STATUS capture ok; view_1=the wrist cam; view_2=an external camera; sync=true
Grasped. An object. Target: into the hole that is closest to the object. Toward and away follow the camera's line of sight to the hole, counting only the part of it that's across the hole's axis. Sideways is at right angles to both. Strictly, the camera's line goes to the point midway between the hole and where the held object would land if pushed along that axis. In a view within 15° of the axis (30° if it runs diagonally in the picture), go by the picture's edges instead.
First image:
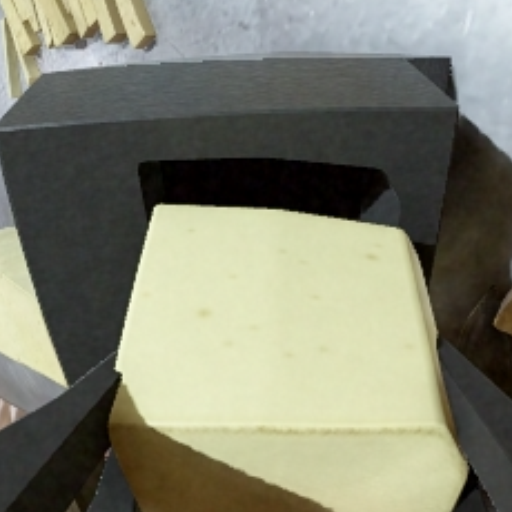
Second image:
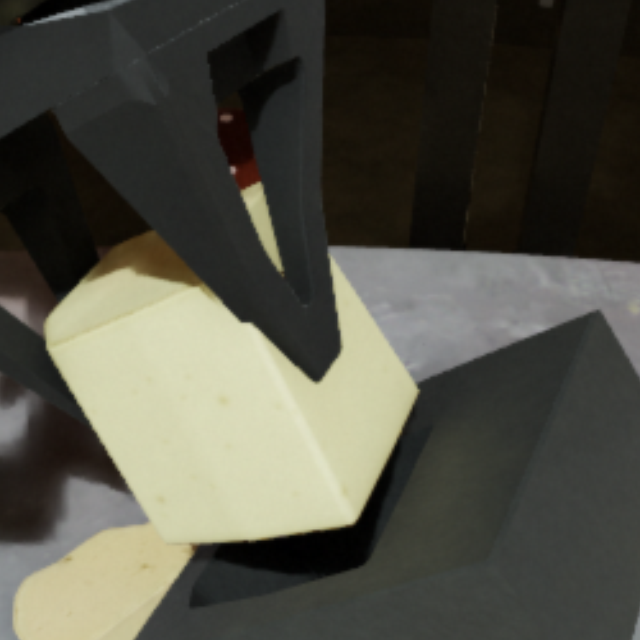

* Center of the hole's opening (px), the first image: x=276, y=246
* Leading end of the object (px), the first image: x=290, y=293
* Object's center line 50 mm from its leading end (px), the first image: x=284, y=464
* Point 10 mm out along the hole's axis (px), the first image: x=280, y=270
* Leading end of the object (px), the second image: x=283, y=476
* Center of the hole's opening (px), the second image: x=301, y=525
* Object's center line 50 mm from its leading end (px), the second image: x=173, y=296
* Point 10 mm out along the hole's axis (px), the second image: x=275, y=492
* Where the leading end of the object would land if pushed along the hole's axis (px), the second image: x=306, y=507
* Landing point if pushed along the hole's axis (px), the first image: x=286, y=270
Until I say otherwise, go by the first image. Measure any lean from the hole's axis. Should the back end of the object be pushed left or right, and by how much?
Right, 9°
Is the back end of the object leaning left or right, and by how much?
Left, 9°
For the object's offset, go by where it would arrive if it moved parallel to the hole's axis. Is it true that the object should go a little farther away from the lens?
No
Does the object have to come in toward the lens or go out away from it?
in
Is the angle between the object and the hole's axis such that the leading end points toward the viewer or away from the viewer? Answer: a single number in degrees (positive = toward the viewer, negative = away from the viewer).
-2
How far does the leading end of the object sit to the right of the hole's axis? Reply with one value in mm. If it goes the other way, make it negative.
1.2
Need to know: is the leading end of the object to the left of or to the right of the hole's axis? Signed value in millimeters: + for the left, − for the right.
-1.2
